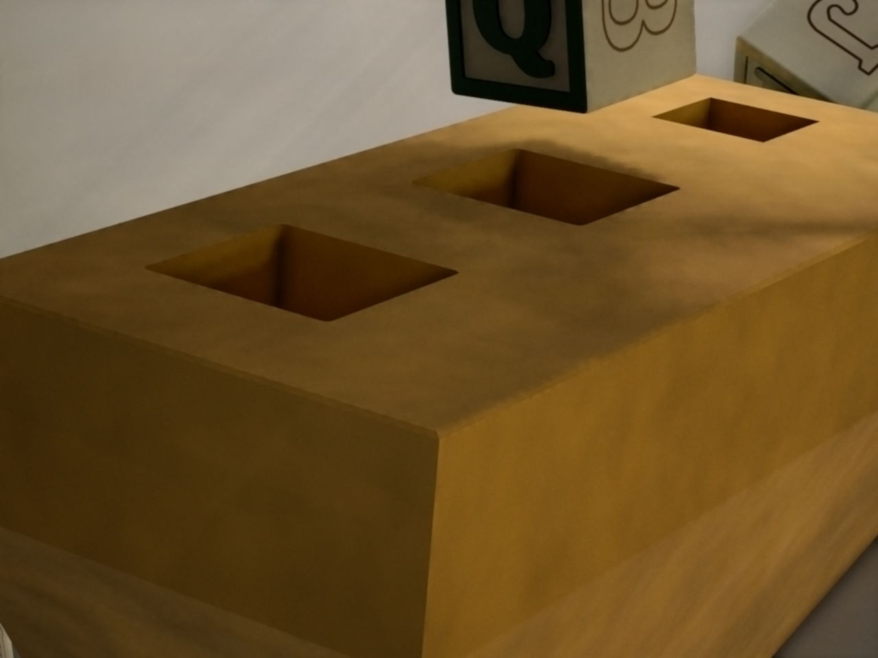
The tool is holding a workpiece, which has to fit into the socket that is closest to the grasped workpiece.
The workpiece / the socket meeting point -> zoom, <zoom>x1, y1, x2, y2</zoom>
<zoom>260, 0, 800, 540</zoom>
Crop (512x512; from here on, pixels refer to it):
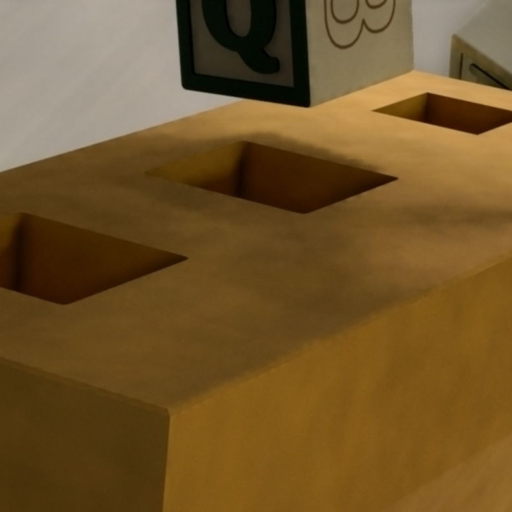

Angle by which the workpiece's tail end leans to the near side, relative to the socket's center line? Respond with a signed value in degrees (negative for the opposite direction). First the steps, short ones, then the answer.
Leading end at [298, 81]
10 mm back along its center line: [295, 26]
If it were straight, that would be at [303, 26]
The difference has a component of 0.2 px to the near side
At about 1.16 px/mm, that's 0.2 / 1.16 = 0.2 mm
Its tail end leans asin(0.2 / 10) = 1° that way, so its leading end points to the far side
=> 1

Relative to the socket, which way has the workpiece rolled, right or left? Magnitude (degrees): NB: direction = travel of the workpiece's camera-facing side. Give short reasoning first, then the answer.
Across its leading end, its midline runs from [234, 72] to [364, 90]
Matched to the socket, that would run from [226, 75] to [371, 87]
So it's rolled about 8° left
=> left, 8°

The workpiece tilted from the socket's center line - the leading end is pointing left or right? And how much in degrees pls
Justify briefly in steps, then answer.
Leading end at [298, 81]
10 mm back along its center line: [295, 26]
If it were straight, that would be at [303, 26]
The difference has a component of 8.1 px left
At about 5.63 px/mm, that's 8.1 / 5.63 = 1.4 mm
Its tail end leans asin(1.4 / 10) = 8° that way, so its leading end points right
=> right, 8°

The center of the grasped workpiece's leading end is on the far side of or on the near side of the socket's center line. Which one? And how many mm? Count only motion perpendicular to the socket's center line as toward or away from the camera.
far side, 15.3 mm

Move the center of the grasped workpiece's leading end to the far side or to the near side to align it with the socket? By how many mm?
near side, 15.3 mm

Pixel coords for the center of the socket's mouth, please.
[271, 175]

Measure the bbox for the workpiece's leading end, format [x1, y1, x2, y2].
[179, 54, 416, 110]

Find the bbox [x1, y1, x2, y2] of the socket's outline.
[139, 139, 401, 214]

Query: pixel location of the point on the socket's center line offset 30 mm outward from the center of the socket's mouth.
[287, 7]

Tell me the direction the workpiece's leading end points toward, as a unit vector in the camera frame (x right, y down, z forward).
[0.07, 0.94, 0.32]

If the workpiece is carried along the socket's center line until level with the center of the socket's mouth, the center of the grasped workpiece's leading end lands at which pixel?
[291, 154]

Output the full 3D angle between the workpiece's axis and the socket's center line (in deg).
8°

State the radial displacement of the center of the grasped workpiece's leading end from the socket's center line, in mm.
15.6 mm
